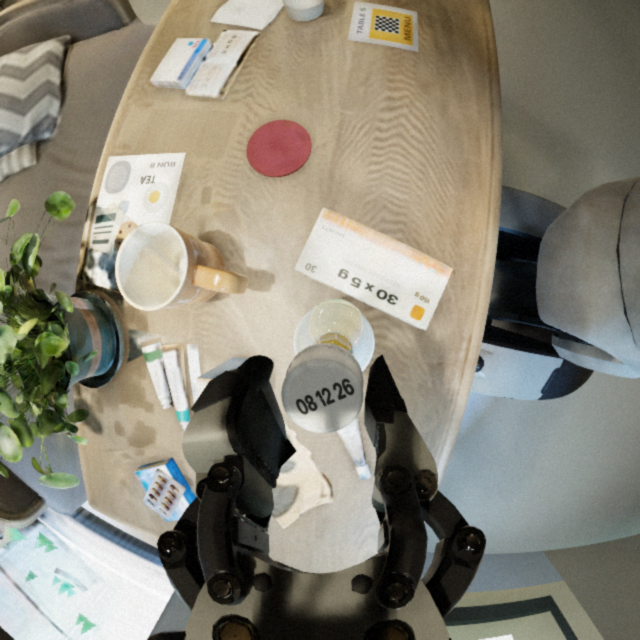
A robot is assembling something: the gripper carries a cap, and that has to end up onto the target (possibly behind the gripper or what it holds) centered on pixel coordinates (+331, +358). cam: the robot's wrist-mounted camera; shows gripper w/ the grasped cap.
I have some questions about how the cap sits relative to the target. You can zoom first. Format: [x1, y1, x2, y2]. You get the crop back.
[260, 290, 420, 450]
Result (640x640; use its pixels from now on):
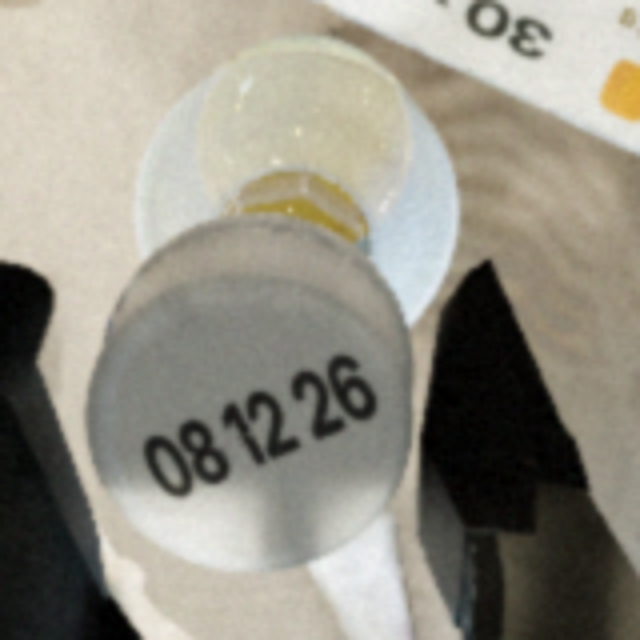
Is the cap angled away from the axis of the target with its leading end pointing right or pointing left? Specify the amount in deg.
0.6 degrees right
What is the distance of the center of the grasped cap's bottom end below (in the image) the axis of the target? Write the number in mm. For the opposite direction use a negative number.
-3.1
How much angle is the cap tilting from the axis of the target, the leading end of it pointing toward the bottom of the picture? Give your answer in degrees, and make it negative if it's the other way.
-4.0
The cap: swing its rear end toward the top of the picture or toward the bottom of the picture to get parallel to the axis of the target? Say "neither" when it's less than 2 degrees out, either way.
Up
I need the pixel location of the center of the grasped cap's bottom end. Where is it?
[259, 356]
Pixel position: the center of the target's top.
[285, 274]
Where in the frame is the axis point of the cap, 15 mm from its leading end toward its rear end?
[251, 409]
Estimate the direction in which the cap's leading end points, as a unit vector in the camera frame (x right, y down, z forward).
[0.07, -0.15, 0.99]
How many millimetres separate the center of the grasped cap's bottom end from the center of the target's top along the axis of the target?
Hard to tell when looking along the axis: probably 47 to 67 mm. A look from the side would help.
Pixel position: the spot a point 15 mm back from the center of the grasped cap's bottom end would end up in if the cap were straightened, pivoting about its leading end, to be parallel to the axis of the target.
[252, 399]
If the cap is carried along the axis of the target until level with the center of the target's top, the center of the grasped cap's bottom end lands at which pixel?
[276, 254]
